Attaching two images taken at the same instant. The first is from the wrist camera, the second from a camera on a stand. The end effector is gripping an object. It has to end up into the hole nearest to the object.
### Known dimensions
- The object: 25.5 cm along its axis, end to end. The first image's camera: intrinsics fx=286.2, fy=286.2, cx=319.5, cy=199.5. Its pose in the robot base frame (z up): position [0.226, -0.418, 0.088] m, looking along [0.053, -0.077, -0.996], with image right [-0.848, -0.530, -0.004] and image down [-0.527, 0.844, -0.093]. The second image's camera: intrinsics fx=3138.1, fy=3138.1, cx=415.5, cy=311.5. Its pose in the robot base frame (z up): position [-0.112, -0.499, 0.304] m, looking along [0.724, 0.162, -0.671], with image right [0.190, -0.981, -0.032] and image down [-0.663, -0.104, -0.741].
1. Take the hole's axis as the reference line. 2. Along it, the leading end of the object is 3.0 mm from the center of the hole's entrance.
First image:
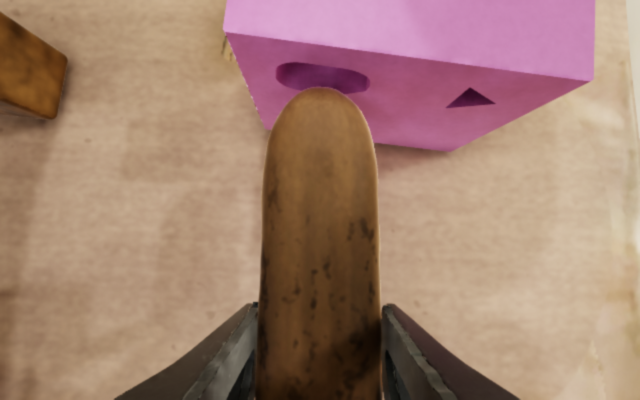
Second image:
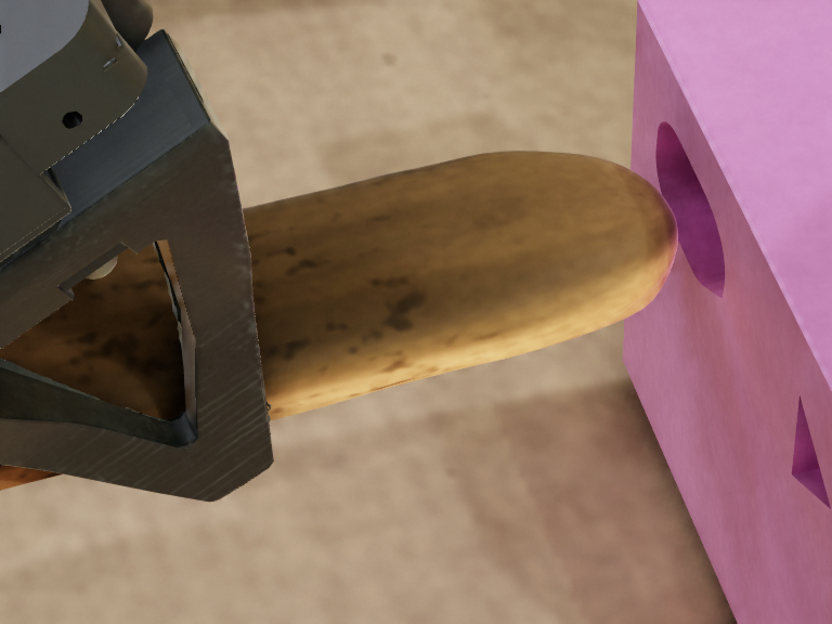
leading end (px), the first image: [321, 89]
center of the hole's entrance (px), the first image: [322, 81]
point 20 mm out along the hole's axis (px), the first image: [316, 137]
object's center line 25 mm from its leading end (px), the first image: [320, 160]
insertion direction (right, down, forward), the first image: [0.11, -0.99, 0.09]
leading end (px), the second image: [670, 217]
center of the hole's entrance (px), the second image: [689, 213]
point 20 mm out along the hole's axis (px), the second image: [563, 238]
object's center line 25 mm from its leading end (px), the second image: [518, 256]
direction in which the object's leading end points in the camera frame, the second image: [0.94, -0.24, 0.26]
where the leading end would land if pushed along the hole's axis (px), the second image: [689, 214]
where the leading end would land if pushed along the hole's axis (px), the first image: [322, 81]

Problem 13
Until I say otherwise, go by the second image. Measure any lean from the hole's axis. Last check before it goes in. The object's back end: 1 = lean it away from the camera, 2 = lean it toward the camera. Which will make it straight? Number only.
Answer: 1

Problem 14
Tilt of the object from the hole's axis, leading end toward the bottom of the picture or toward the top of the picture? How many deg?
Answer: 3 deg up

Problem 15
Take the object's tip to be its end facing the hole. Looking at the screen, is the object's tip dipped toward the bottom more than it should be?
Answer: No

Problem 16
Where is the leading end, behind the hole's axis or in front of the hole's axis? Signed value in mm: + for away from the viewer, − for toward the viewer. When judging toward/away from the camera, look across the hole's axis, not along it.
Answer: 0.0
